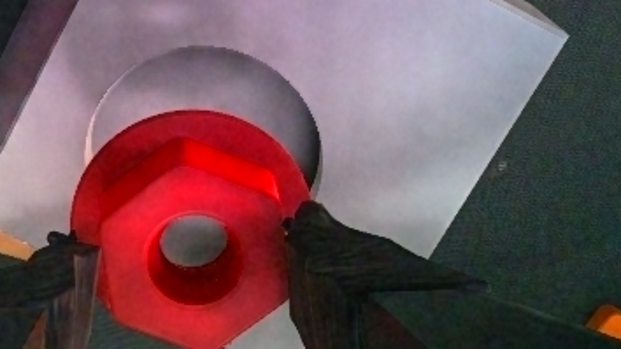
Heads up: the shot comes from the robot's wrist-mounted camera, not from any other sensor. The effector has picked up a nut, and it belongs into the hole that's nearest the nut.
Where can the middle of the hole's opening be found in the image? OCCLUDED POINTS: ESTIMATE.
[202, 161]
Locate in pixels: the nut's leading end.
[191, 223]
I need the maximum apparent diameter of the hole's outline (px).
238
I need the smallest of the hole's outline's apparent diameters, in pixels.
224
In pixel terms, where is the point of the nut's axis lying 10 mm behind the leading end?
[194, 252]
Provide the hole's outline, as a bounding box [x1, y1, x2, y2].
[85, 46, 322, 271]
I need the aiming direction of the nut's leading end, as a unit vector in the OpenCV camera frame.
[0.02, -0.22, 0.98]
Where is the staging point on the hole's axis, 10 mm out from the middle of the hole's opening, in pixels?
[199, 182]
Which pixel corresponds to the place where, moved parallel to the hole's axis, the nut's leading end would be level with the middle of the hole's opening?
[200, 164]
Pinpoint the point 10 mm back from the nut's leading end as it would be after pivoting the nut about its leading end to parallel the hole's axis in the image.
[187, 251]
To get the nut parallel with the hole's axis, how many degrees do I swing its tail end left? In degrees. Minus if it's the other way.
6
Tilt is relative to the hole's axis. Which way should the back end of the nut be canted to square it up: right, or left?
It should be canted left.
